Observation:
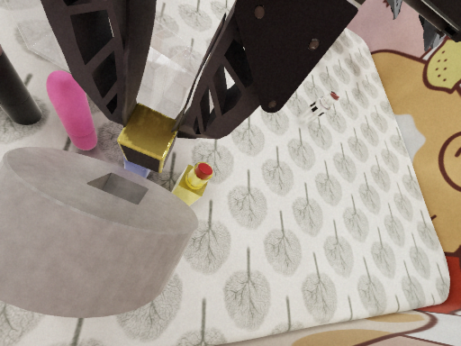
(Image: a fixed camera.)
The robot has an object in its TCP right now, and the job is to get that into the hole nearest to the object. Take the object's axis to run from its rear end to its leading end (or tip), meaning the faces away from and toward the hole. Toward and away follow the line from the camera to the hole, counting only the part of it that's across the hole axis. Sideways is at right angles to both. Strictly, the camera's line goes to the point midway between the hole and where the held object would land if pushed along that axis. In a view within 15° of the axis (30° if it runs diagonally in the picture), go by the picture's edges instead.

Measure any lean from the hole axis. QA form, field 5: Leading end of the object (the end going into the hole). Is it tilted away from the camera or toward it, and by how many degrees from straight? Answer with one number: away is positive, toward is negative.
-19°

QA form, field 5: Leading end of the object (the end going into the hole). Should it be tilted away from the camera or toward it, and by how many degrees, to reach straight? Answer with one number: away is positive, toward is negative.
19°

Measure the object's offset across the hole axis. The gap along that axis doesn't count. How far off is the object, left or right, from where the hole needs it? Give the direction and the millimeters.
2.2 mm right
